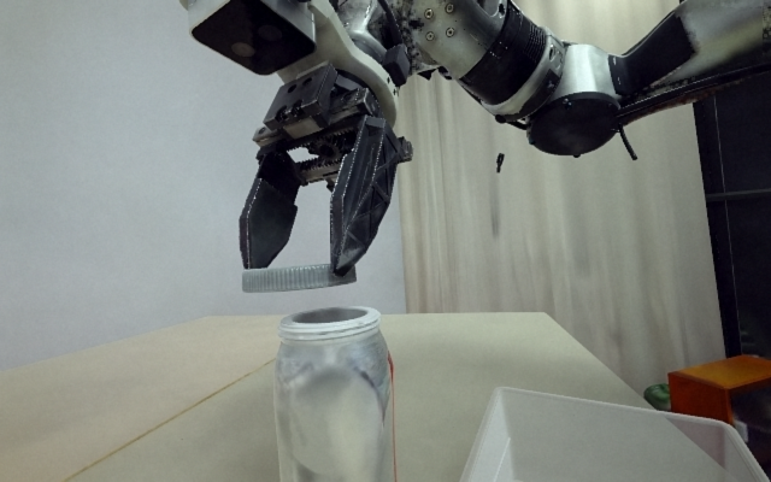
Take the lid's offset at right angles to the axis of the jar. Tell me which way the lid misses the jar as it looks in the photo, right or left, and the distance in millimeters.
Left, 12 millimeters

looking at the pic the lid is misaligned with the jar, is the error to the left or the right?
to the left

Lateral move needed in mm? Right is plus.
12 mm
